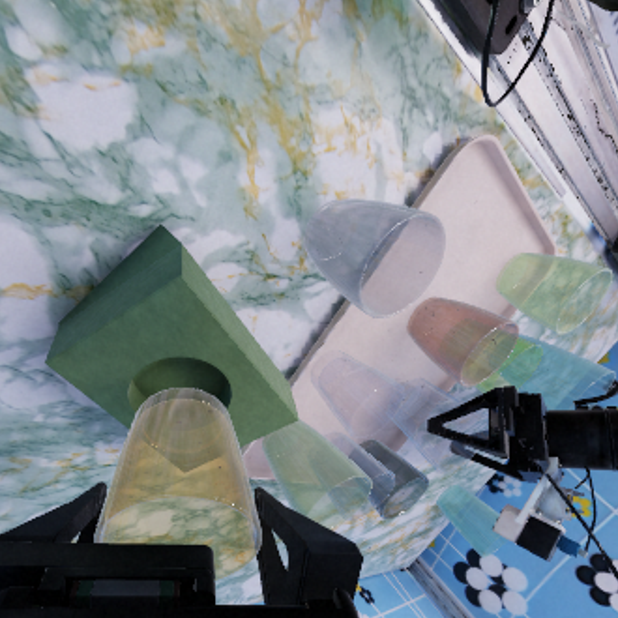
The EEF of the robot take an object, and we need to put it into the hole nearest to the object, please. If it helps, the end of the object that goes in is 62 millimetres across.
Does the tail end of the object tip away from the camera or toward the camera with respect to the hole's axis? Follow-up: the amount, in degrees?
Toward, 3.1 degrees
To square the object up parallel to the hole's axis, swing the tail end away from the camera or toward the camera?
Away
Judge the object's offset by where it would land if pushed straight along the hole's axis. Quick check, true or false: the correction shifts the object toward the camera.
False
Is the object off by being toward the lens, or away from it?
Toward the lens, 3.5 mm.
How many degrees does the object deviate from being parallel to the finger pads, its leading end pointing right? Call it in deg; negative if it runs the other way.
-1.2
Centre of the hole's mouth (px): x=180, y=396
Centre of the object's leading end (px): x=182, y=421
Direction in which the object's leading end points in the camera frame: [-0.07, -0.60, 0.80]
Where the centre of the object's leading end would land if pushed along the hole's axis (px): x=182, y=392
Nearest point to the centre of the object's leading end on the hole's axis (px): x=180, y=425
